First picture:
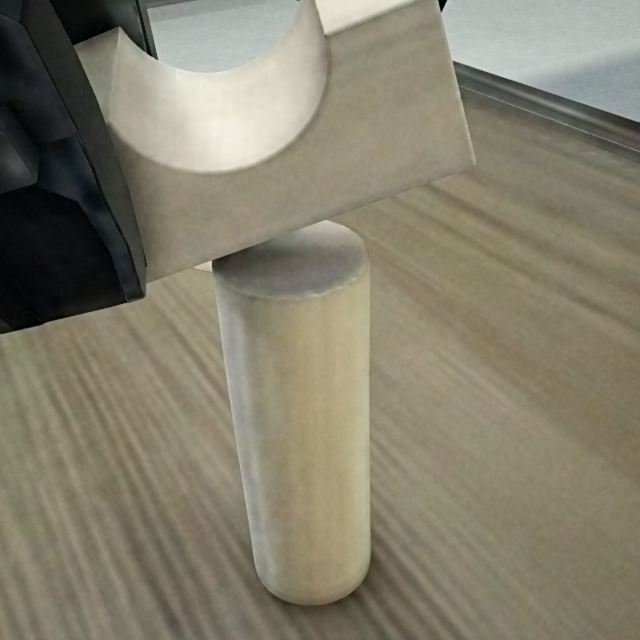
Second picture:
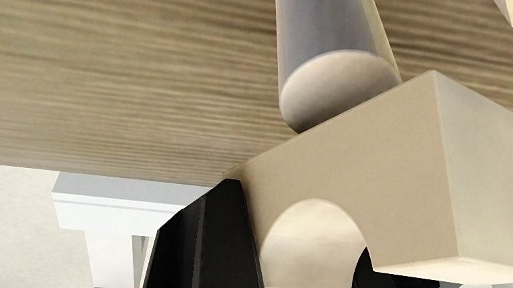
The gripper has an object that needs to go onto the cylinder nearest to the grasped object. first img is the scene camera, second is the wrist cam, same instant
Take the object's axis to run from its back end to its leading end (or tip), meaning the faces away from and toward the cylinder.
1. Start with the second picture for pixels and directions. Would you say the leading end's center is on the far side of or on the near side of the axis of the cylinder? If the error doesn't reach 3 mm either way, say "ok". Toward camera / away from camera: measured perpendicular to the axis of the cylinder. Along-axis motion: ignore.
ok
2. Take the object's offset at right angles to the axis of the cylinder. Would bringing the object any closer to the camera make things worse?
No
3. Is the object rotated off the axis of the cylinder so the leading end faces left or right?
Right
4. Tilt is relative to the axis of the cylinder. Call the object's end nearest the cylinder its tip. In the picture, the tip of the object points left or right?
right
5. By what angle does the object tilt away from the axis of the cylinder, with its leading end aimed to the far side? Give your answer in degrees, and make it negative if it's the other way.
-21
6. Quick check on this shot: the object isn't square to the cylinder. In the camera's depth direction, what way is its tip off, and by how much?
Toward the camera, 21°
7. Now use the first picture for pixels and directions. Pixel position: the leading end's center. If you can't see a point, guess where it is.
x=282, y=178
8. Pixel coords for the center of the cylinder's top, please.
x=289, y=251
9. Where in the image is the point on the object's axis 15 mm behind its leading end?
x=248, y=108
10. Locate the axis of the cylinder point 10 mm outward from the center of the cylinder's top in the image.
x=285, y=202
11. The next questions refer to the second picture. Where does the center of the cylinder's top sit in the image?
x=341, y=103
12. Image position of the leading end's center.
x=350, y=149
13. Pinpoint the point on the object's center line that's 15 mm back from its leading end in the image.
x=355, y=216
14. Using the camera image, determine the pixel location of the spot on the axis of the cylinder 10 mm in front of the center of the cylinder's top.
x=346, y=132
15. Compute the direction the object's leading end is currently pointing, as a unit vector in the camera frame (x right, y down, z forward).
[0.01, -0.92, 0.39]
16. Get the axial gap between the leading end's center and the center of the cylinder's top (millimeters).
15
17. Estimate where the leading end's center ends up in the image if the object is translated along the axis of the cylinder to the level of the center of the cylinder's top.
x=342, y=105
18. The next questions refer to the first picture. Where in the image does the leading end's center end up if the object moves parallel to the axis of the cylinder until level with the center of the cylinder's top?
x=288, y=252
